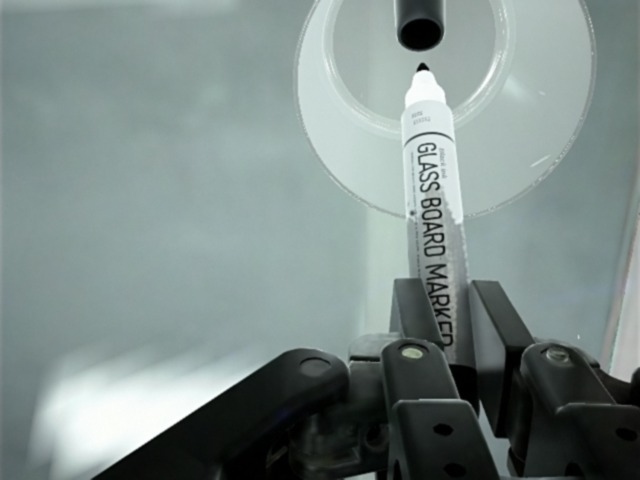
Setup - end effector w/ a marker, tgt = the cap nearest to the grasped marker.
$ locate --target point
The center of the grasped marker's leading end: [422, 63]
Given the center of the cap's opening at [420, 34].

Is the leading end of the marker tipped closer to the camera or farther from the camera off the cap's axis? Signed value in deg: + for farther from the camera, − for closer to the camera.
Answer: +2
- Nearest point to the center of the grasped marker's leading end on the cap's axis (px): [421, 54]
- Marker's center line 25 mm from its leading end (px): [426, 119]
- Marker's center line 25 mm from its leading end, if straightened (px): [424, 122]
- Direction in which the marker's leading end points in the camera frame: [0.03, -0.84, 0.55]
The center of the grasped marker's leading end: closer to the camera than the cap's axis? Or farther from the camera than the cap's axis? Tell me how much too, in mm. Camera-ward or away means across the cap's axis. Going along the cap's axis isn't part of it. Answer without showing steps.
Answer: 4.1 mm farther
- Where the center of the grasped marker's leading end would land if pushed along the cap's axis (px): [421, 43]
